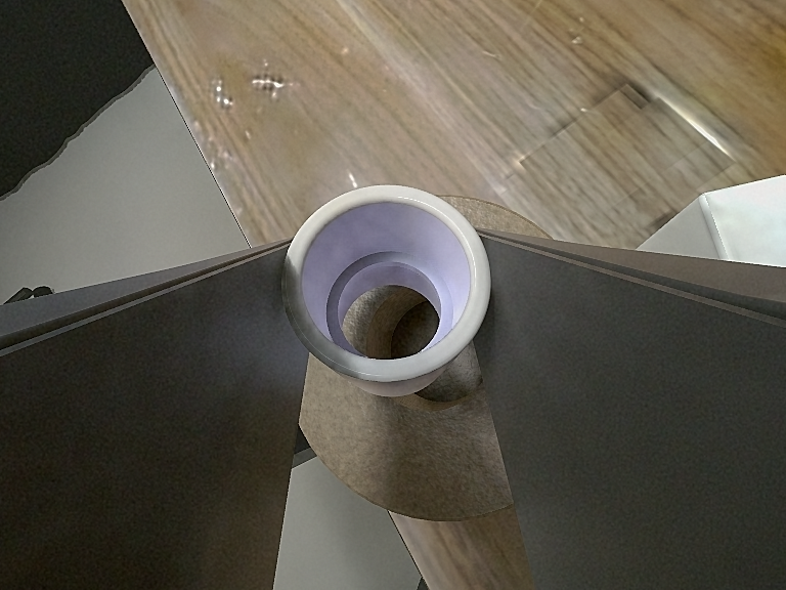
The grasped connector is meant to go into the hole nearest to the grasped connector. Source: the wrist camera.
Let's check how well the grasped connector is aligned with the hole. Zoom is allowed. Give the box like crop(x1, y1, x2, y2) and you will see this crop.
crop(150, 150, 540, 540)
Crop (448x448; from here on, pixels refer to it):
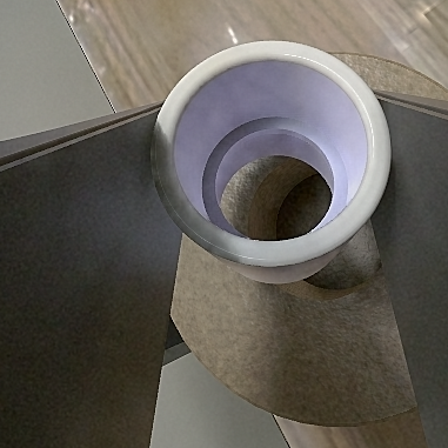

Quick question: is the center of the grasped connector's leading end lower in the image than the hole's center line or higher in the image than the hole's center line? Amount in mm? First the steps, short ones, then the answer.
Leading end at [277, 210], hole at [316, 224]
Gap along the axis ≈ 4.5 mm
Pushed straight in, it lands at [282, 212]
Its miss has a component of 12.7 px up in the image
Scale that way ≈ 4.13 px/mm
Offset = 12.7 / 4.13 = 3.1 mm
Answer: higher, 3.1 mm

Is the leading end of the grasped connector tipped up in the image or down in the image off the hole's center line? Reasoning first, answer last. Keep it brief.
Leading end at [277, 210]
30 mm back along its center line: [273, 172]
If it were straight, that would be at [229, 195]
The difference has a component of 22.6 px up in the image
At about 5.86 px/mm, that's 22.6 / 5.86 = 3.9 mm
Its rear end leans asin(3.9 / 30) = 7° that way, so its leading end points down in the image
Answer: down

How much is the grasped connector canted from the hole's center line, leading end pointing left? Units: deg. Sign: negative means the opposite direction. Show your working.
Leading end at [277, 210]
30 mm back along its center line: [273, 172]
If it were straight, that would be at [229, 195]
The difference has a component of 41.1 px right
At about 5.62 px/mm, that's 41.1 / 5.62 = 7.3 mm
Its rear end leans asin(7.3 / 30) = 14° that way, so its leading end points left
Answer: +14
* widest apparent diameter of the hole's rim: 148 px
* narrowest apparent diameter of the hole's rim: 144 px
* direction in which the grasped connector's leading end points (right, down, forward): [0.02, 0.31, 0.95]
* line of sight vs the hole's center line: 11 degrees
